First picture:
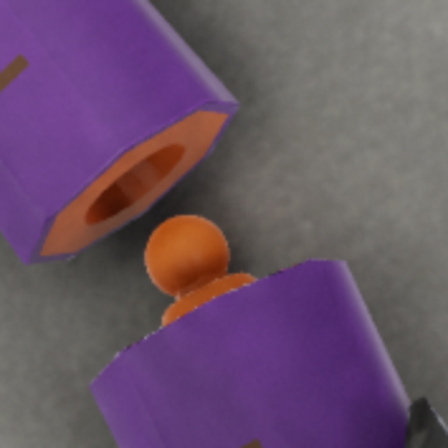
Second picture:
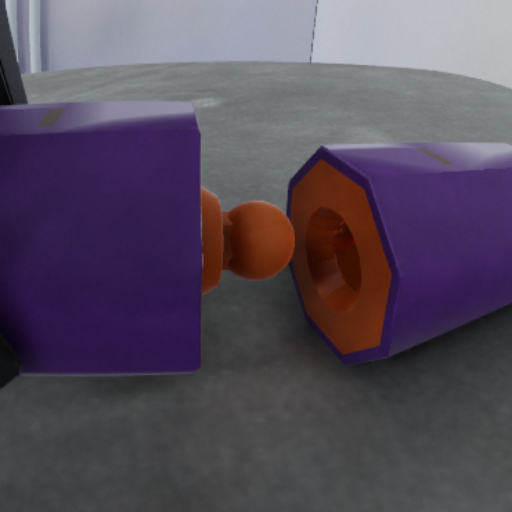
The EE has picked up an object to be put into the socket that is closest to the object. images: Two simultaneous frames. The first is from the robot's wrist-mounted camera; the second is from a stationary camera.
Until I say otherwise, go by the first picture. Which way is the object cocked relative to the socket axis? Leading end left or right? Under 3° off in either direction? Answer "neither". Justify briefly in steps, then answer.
Leading end at x=169, y=220
30 mm back along its center line: x=269, y=425
If it were straight, that would be at x=312, y=397
The difference has a component of 51.6 px left
At about 7.89 px/mm, that's 51.6 / 7.89 = 6.5 mm
Its back end leans asin(6.5 / 30) = 13° that way, so its leading end points right
So: right
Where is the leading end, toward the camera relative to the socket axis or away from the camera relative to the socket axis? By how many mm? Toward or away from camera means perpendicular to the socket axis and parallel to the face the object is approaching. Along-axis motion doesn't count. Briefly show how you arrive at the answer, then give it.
The first picture: leading end at x=169, y=220, socket at x=135, y=183
The second picture: leading end at x=293, y=240, socket at x=331, y=260
Let g be the gap along the axis, d the offset away from the first picture's camera, and s the offset to the right in the first picture
s ≈ 0.5 mm
In the first picture it looks 6.7 mm out along the axis: 0.97 g + 0.23 d = 6.7
In the second picture it looks -4.0 mm across the axis (down is positive): 0.6 d + 0.8 s = -4.0
Solving: g = 8.6 mm, d = -7.3 mm
So: toward, 7.3 mm
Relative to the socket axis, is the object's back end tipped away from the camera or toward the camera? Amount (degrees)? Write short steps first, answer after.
If it were straight, the object would be seen about 79° from end-on
It's seen about 77° from end-on
Its back end leans 79 - 77 = 2° toward the camera, so its leading end points away from the camera
So: toward, 2°
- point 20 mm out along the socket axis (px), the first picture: x=225, y=294
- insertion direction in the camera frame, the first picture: [-0.64, -0.75, 0.16]
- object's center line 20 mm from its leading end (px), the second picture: x=151, y=241
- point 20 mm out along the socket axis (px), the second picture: x=213, y=288
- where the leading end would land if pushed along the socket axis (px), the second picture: x=344, y=229
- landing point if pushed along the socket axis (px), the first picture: x=130, y=171
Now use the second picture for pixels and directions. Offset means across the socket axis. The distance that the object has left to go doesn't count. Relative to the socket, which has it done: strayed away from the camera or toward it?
toward
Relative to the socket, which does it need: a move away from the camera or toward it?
away
